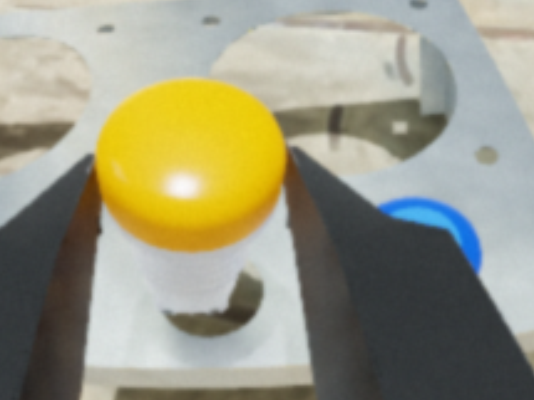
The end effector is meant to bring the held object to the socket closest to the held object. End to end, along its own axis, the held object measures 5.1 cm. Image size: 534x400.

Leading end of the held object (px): (190, 291)
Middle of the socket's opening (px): (211, 291)
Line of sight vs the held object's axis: 26°
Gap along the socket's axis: 2.2 mm
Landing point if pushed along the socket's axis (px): (192, 296)
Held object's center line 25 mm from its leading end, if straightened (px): (172, 218)

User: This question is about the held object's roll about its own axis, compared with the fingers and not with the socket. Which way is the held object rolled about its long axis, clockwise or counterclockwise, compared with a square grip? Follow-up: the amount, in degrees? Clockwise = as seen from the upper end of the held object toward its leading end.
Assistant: 0°

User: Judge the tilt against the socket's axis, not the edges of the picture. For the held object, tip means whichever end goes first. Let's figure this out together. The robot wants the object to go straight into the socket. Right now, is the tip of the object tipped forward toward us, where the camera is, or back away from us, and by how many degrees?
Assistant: Back away from us, 7 degrees.

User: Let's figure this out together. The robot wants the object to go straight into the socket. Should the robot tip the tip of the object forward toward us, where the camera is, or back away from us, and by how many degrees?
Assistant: Forward toward us, 7 degrees.

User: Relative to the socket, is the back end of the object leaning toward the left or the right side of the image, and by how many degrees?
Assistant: Toward the right side, 6 degrees

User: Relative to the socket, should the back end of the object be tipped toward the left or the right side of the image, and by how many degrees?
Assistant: Toward the left side, 6 degrees
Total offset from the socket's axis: 4.0 mm
